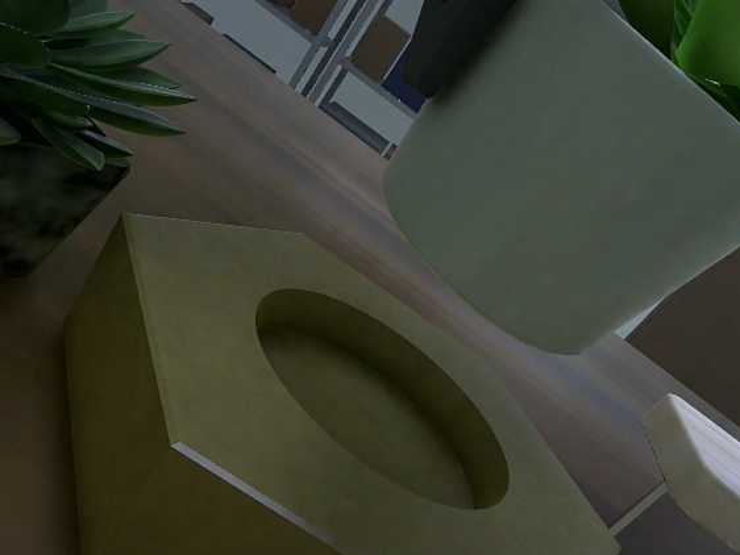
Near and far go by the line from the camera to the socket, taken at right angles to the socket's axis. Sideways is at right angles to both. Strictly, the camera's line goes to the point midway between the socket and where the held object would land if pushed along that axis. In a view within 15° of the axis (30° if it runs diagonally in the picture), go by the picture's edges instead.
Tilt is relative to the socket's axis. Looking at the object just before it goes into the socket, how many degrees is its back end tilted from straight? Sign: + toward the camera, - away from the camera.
+6.4°
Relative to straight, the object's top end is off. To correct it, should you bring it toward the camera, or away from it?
away
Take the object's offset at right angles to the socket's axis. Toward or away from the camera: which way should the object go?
Toward the camera
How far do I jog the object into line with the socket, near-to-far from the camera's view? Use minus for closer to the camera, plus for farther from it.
-18.9 mm
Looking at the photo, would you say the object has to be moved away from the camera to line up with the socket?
No
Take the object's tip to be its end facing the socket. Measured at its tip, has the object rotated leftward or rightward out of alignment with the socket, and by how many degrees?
Leftward, 4.0°
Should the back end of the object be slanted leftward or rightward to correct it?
It should be slanted leftward.
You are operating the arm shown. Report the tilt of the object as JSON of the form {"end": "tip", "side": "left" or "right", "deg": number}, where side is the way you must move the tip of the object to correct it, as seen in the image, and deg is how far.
{"end": "tip", "side": "right", "deg": 4.0}
